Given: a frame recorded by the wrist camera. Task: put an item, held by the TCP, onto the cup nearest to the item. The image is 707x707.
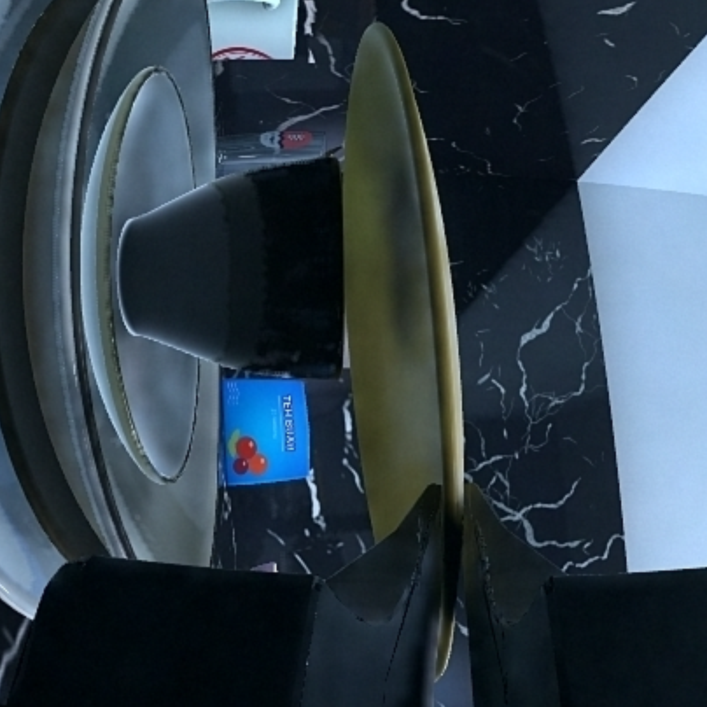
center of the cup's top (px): (335, 268)
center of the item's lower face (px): (370, 355)
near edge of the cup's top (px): (344, 258)
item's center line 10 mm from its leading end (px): (398, 352)
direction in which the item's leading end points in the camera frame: [-0.96, 0.09, -0.26]
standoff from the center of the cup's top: 11.8 mm
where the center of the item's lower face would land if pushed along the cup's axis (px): (337, 356)

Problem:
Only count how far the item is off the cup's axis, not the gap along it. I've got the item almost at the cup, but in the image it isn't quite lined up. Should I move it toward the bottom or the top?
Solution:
top

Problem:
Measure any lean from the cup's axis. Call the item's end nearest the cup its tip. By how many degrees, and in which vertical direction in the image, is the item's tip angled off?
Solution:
3° down

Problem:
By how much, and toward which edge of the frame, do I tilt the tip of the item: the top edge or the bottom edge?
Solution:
3° toward the top edge

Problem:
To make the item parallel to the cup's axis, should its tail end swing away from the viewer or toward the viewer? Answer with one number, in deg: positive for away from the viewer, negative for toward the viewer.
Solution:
0
